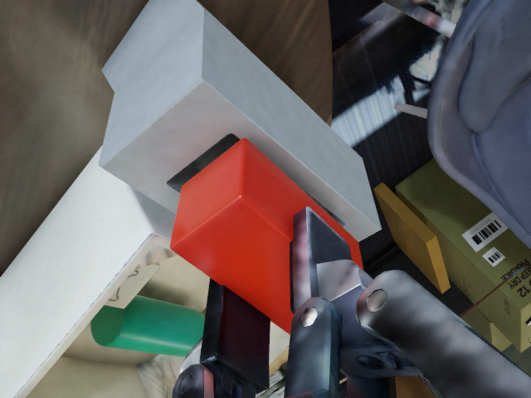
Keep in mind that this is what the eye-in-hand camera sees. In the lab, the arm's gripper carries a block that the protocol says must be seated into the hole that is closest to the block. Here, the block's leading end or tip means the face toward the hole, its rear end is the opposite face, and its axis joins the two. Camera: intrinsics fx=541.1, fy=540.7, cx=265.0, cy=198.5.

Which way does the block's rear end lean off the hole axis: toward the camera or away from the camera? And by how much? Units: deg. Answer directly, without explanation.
Toward, 8°

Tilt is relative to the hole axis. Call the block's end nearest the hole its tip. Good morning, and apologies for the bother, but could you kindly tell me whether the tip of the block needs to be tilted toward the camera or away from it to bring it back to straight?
Toward

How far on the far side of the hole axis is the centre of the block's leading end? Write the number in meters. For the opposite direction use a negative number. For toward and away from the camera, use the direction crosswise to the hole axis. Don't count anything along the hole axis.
-0.0005

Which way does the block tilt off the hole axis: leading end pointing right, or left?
Right

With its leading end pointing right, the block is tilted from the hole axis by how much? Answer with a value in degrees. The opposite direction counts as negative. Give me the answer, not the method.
3

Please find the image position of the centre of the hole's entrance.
[260, 205]

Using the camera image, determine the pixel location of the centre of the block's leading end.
[273, 214]

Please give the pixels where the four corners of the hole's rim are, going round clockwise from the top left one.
[164, 182], [231, 132], [347, 224], [283, 261]

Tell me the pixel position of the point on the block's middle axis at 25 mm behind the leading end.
[275, 266]

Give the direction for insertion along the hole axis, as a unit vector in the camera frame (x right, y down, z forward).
[-0.06, -0.72, 0.69]

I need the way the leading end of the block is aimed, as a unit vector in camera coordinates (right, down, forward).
[-0.01, -0.62, 0.78]

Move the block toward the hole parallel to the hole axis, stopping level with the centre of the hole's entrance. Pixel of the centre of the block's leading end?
[272, 203]
